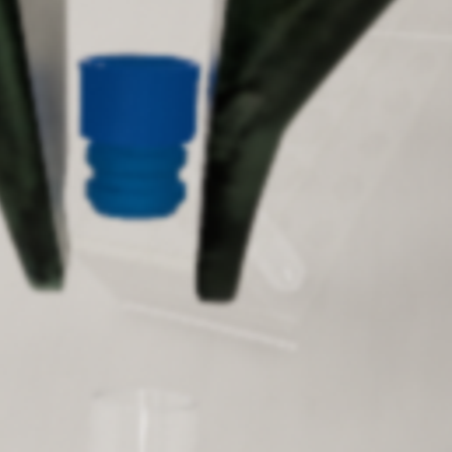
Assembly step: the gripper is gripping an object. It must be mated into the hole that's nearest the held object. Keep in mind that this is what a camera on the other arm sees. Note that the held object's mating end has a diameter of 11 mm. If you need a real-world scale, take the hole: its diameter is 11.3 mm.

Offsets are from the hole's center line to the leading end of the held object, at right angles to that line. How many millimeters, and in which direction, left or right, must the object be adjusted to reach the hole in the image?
2 mm, right

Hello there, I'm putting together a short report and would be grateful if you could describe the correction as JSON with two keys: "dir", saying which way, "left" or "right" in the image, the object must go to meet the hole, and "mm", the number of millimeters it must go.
{"dir": "right", "mm": 2}

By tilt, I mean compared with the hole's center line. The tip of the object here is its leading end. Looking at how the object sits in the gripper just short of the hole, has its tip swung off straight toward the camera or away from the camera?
Its tip has swung 14.0° away from the camera.
